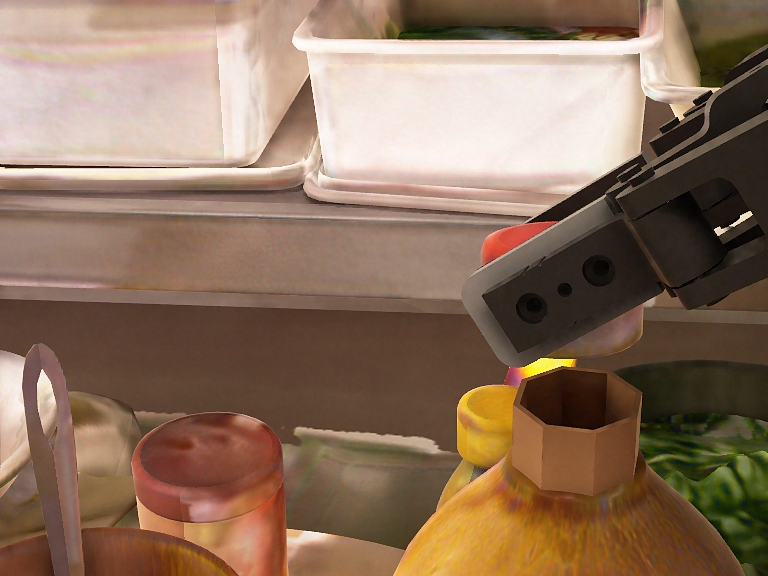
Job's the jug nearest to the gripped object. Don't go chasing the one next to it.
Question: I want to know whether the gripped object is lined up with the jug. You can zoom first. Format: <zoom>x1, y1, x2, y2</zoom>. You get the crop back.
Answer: <zoom>400, 190, 670, 460</zoom>
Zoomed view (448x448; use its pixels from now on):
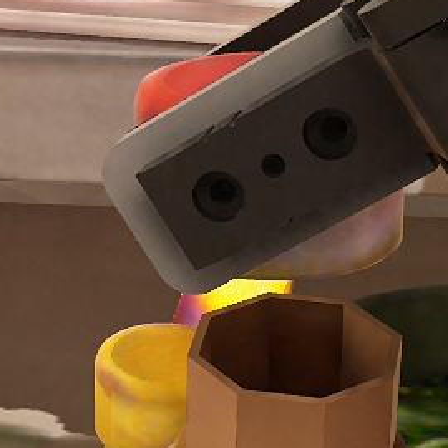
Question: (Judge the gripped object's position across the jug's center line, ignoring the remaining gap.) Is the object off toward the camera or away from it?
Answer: toward
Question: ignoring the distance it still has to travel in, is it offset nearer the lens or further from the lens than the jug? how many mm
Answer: nearer the lens, 3.0 mm
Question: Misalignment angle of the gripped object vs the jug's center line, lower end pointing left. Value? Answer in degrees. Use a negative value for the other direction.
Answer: -0.5
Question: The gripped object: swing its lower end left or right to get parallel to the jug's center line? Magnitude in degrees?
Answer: Left, 0.5°
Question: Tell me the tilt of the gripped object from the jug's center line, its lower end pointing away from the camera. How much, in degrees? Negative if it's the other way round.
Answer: -10.2
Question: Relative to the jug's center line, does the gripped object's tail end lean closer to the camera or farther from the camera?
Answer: Farther
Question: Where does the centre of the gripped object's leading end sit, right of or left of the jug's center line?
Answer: Left
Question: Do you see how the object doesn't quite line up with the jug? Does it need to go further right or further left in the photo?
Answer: It needs to go further right.
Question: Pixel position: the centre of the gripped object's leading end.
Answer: (266, 238)
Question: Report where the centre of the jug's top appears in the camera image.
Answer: (295, 344)
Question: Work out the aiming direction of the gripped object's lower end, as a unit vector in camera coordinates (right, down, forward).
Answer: [0.02, 0.96, 0.29]
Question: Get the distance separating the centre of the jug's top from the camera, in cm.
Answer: 33.1 cm
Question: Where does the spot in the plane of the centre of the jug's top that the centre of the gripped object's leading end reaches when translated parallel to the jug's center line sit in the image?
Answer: (263, 354)
